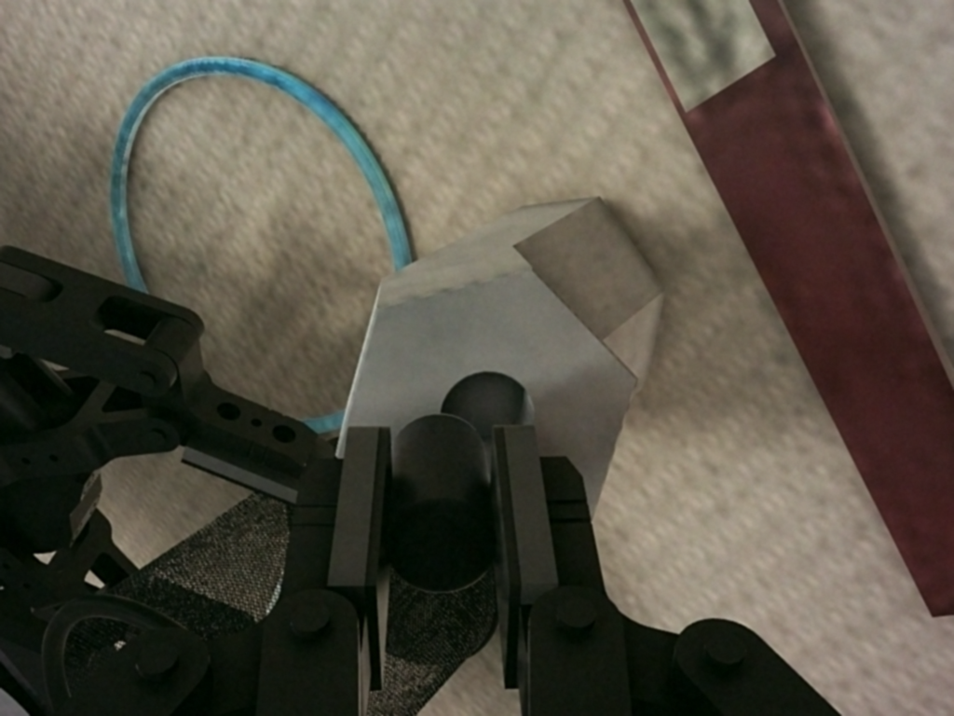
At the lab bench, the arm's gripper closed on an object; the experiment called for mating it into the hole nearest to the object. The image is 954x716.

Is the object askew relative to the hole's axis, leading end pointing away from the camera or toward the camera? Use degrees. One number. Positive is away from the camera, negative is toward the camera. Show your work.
If it were straight, the object would be seen about 17° from end-on
It's seen about 29° from end-on
Its rear end leans 29 - 17 = 12° away from the camera, so its leading end points toward the camera
Final answer: -12
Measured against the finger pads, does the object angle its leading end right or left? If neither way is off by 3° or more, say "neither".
neither
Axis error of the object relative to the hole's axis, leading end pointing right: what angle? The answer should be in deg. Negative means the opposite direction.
3
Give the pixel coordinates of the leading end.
(437, 452)
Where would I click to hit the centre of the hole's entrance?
(487, 417)
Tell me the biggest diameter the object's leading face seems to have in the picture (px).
95 px
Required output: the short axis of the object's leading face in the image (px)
82 px
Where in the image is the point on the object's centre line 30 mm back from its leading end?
(441, 545)
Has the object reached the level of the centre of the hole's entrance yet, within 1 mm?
No
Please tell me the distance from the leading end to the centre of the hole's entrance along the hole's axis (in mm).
10.1 mm
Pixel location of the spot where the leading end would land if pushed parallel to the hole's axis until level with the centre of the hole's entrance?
(436, 437)
